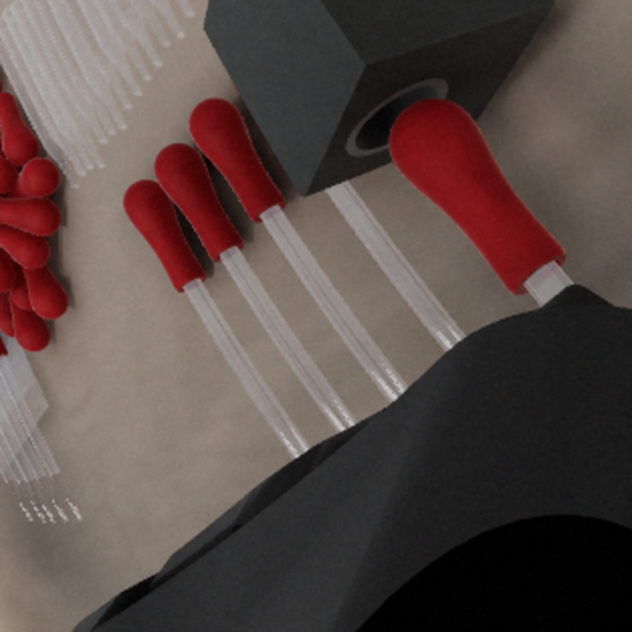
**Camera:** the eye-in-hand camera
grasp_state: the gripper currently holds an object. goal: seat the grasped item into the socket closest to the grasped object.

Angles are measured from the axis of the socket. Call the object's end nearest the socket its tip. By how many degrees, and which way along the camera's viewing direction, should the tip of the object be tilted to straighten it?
10° toward the camera

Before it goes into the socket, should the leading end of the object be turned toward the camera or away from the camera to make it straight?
toward

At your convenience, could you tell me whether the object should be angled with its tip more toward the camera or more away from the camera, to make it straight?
Toward

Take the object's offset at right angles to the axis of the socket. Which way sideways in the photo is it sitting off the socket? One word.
right

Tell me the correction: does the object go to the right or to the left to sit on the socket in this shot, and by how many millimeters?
To the left, 2 millimeters

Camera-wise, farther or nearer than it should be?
Nearer

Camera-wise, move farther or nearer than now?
Farther

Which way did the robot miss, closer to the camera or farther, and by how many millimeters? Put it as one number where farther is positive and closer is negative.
-3 mm
